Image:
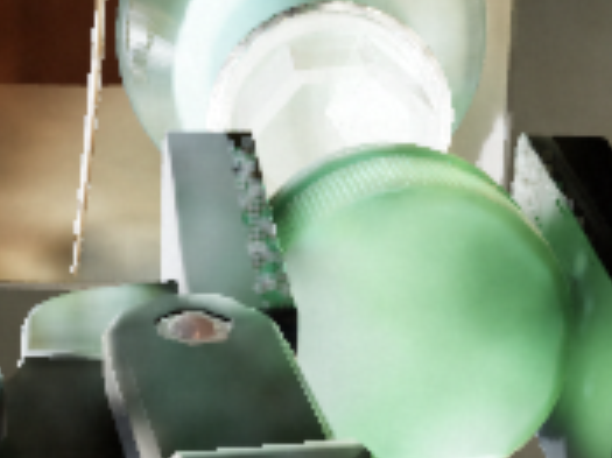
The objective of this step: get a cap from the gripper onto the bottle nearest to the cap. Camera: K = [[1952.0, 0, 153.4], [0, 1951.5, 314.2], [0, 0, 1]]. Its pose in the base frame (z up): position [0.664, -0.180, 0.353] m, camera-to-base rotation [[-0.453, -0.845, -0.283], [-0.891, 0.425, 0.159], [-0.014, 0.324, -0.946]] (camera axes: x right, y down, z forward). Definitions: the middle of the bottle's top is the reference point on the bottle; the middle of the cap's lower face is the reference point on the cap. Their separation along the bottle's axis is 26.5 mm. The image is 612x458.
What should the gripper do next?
Swing the cap's tail end 4.5 degrees left, pivoting on its leading end. Move the cap 4 mm towards the camera. Then push it straight on.

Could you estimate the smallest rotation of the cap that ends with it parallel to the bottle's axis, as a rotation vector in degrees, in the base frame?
[-5, -1, 0]

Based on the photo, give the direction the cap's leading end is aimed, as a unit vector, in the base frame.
[-0.01, 0.08, -1.00]

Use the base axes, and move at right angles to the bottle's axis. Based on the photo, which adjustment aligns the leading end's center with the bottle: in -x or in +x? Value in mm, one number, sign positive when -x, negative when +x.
-4

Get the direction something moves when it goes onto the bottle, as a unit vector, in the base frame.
[0.00, 0.00, -1.00]

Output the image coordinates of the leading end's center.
(380, 280)

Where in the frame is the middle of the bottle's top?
(341, 163)

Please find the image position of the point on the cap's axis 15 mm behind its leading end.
(411, 329)

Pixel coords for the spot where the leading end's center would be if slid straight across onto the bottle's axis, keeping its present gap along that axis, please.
(365, 240)

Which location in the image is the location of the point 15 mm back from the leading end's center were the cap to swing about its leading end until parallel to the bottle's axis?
(398, 338)

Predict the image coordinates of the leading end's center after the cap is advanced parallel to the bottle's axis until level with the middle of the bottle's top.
(355, 198)
